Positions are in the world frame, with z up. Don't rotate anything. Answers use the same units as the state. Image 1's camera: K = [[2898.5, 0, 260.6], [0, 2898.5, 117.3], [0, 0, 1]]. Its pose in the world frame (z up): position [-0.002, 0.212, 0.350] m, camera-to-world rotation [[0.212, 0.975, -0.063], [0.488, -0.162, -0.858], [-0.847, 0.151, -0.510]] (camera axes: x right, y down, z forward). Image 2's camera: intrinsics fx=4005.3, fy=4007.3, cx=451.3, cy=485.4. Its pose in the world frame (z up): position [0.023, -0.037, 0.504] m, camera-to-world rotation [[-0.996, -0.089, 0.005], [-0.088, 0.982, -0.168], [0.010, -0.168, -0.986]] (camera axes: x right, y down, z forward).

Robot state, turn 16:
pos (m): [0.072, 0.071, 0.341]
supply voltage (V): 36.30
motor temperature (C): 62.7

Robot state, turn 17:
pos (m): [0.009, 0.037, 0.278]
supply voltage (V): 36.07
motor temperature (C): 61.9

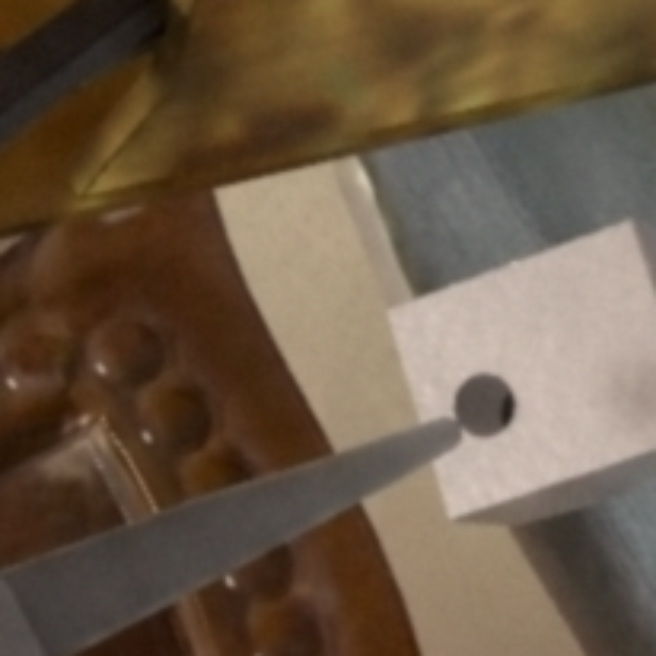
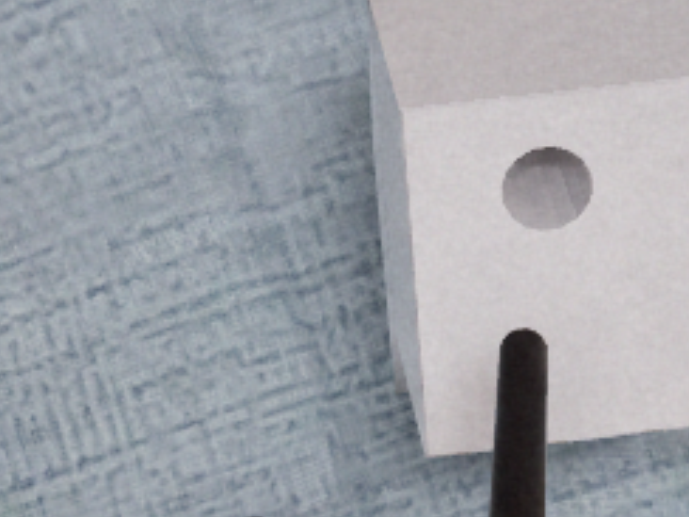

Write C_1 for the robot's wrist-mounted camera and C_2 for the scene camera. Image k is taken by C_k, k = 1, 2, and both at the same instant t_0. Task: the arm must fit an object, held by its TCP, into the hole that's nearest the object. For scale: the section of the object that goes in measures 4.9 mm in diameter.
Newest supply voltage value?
36.07 V
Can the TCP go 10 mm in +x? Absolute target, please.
[0.019, 0.037, 0.278]
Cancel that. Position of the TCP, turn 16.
[0.072, 0.071, 0.341]
